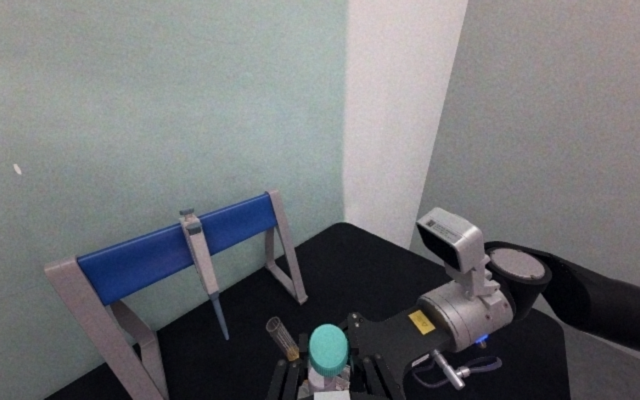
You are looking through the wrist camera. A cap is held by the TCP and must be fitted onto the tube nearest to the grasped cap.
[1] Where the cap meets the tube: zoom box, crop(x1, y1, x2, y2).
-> crop(260, 300, 360, 400)
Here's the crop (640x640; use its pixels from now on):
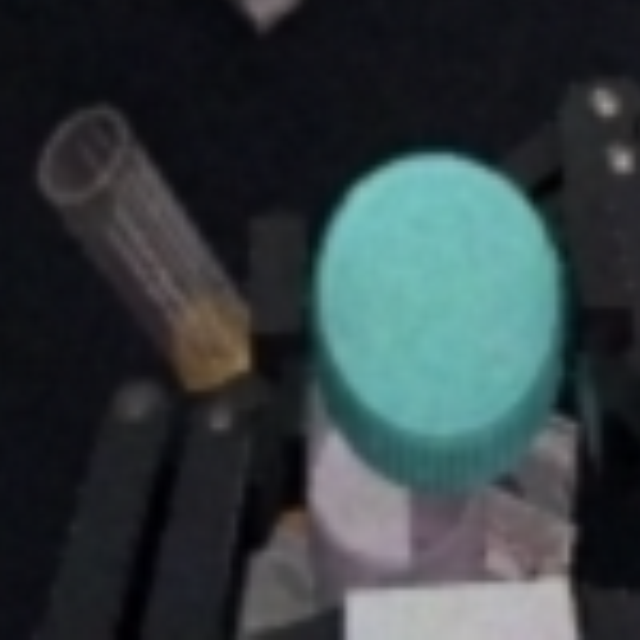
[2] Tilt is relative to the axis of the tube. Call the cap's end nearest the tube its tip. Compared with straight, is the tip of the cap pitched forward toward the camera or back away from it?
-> The tip is pitched back away from the camera.
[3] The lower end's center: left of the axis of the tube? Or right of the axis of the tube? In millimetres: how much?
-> right, 6.4 mm
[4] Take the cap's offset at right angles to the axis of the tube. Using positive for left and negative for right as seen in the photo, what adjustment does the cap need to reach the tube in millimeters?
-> +6.4 mm
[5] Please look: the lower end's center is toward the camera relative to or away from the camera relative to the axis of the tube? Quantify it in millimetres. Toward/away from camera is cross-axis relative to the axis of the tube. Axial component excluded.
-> away, 1.3 mm
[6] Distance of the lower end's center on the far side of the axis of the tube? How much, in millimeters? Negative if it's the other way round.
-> +1.3
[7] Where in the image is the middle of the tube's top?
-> (392, 440)
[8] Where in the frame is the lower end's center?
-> (436, 330)
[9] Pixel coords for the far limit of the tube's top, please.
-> (392, 328)
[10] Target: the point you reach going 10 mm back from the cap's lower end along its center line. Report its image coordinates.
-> (436, 298)
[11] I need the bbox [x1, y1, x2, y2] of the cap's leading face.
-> [311, 192, 562, 494]
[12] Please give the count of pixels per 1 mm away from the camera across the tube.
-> 8.5
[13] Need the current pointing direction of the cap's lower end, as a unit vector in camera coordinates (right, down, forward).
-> [0.01, 0.85, 0.53]
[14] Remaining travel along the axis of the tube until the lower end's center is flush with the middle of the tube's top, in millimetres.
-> 26.5 mm
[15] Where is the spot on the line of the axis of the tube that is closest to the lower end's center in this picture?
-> (389, 342)
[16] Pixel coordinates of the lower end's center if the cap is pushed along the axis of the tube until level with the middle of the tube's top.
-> (436, 429)
